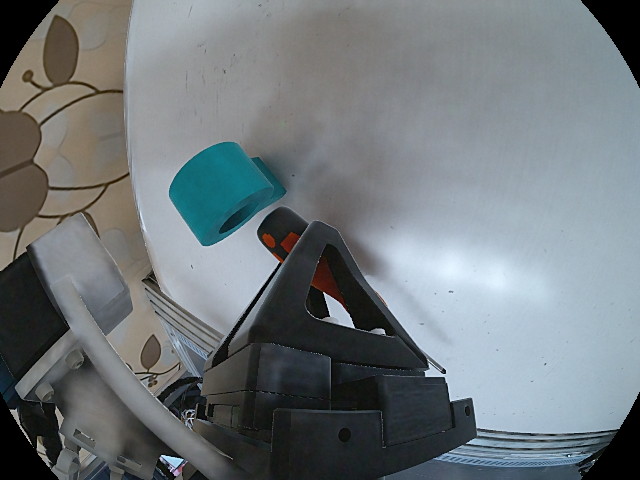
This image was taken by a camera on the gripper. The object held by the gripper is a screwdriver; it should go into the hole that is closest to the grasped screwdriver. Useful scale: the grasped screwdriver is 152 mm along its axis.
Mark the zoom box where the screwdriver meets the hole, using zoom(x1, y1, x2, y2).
zoom(170, 170, 350, 350)
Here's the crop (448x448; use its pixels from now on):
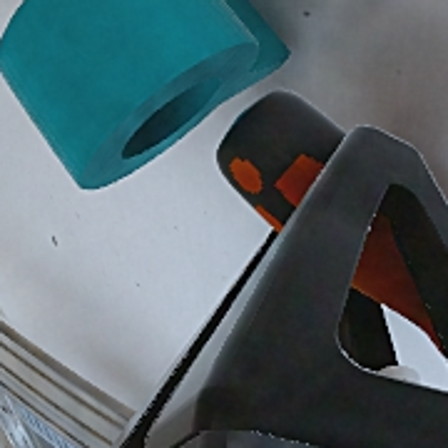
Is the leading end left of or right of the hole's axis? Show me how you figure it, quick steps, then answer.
Leading end at [241, 116], hole at [171, 118]
Gap along the axis ≈ 8.5 mm
Pushed straight in, it lands at [216, 85]
Its miss has a component of 55.6 px right
Scale that way ≈ 4.84 px/mm
Offset = 55.6 / 4.84 = 11.5 mm
So: Right
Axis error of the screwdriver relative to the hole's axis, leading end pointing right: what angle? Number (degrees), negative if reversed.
-8
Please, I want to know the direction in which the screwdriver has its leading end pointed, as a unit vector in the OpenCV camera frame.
[-0.74, -0.67, -0.06]
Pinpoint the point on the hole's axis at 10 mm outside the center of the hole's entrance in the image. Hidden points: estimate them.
[201, 156]
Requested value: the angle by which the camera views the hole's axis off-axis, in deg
77 degrees
